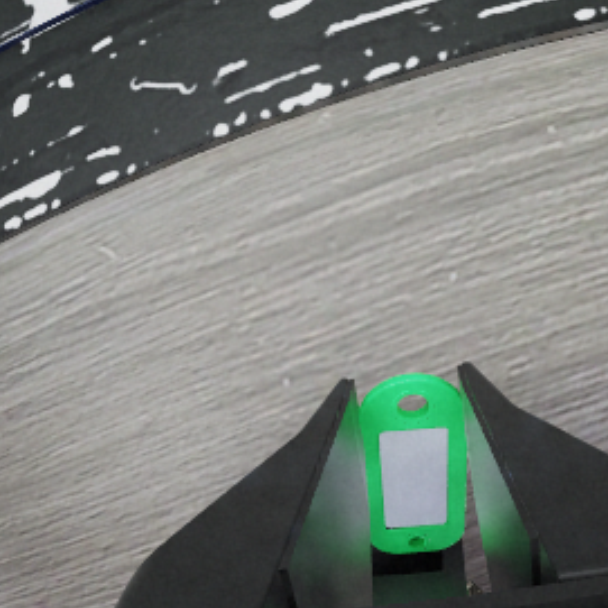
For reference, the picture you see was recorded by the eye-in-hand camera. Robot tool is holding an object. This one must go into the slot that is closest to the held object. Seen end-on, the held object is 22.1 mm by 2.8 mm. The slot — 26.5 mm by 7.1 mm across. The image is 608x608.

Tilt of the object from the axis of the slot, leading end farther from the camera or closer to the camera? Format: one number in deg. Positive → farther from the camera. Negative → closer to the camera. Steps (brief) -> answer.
Leading end at (416, 549)
30 mm back along its center line: (413, 453)
If it were straight, that would be at (415, 457)
The difference has a component of 3.5 px farther from the camera
At about 3.37 px/mm, that's 3.5 / 3.37 = 1.0 mm
Its rear end leans asin(1.0 / 30) = 2° that way, so its leading end points closer to the camera
Answer: -2
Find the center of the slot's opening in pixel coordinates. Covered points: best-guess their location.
(388, 563)
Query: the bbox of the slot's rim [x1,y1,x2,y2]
[333, 549, 444, 575]
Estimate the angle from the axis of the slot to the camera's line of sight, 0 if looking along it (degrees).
38°
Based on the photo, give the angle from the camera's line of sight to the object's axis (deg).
41°
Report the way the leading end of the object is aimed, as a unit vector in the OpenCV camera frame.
[0.03, 0.75, 0.66]
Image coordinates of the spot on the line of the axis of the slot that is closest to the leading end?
(387, 549)
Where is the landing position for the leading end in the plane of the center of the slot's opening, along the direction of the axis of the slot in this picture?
(417, 563)
